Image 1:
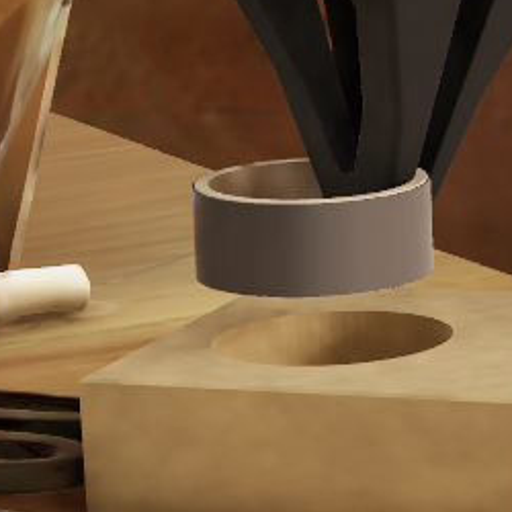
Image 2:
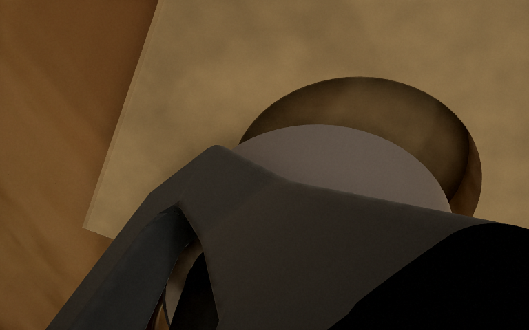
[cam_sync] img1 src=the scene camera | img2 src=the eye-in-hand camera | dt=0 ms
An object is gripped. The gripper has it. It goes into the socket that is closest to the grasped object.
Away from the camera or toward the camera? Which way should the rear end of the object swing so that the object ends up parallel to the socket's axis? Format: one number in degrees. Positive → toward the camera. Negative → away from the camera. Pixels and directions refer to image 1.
0

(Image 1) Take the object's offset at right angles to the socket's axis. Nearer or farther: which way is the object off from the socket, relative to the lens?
Farther

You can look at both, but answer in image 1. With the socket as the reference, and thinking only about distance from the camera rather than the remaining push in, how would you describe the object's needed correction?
Closer to the camera
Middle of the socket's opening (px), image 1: x=332, y=337
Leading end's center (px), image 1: x=314, y=273
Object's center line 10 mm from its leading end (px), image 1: x=312, y=221
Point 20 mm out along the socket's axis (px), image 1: x=326, y=233
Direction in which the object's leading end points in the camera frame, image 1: [0.04, 0.98, 0.21]
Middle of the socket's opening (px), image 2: x=352, y=191
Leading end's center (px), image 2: x=317, y=239
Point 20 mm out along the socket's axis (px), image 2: x=357, y=265
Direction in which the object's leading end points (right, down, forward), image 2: [0.10, -0.52, 0.85]
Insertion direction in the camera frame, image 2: [0.09, -0.54, 0.84]
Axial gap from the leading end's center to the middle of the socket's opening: 0.0111 m
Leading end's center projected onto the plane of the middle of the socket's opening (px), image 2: x=318, y=201
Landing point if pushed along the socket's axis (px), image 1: x=318, y=331

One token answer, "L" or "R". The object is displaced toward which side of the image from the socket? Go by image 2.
L

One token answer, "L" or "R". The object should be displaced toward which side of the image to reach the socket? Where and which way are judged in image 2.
R
